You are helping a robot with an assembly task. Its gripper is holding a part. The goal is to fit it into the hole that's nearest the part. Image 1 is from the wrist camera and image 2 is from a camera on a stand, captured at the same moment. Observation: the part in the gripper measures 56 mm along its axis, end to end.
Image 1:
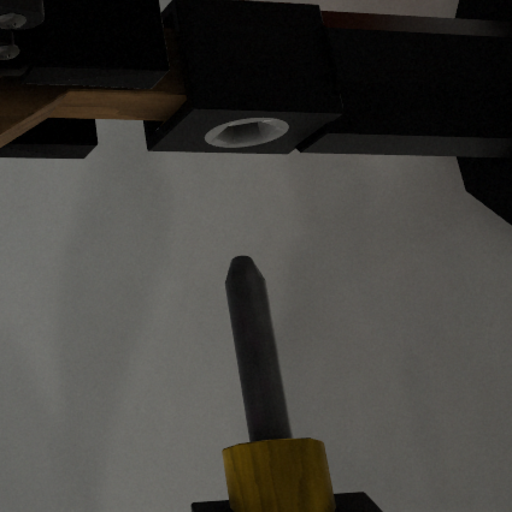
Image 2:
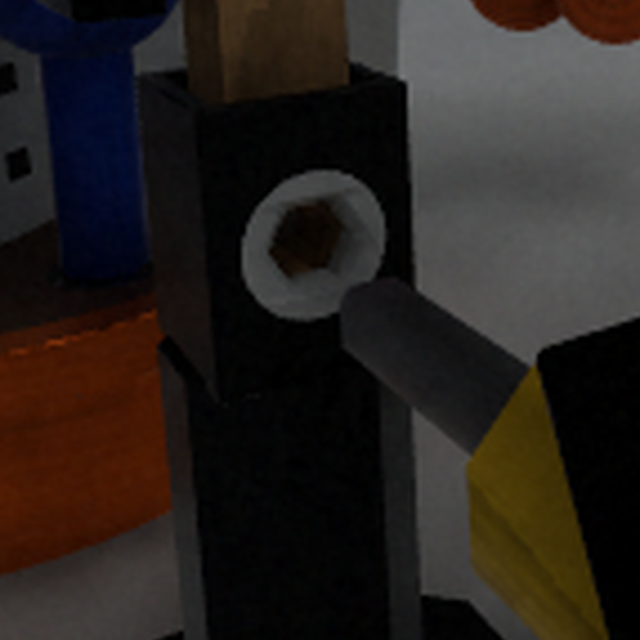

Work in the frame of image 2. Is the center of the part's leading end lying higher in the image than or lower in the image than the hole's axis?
higher

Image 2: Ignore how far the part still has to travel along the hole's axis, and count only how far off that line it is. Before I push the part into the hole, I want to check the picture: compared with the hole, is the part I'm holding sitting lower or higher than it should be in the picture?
higher
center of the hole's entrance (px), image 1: [246, 132]
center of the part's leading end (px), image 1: [241, 257]
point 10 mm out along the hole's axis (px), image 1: [257, 190]
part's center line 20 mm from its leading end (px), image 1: [262, 387]
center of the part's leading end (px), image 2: [356, 302]
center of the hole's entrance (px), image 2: [316, 245]
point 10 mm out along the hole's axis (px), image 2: [362, 280]
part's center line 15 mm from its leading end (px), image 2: [457, 377]
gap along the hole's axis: 19.6 mm
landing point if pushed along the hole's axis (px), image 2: [264, 229]
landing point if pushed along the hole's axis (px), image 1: [220, 142]
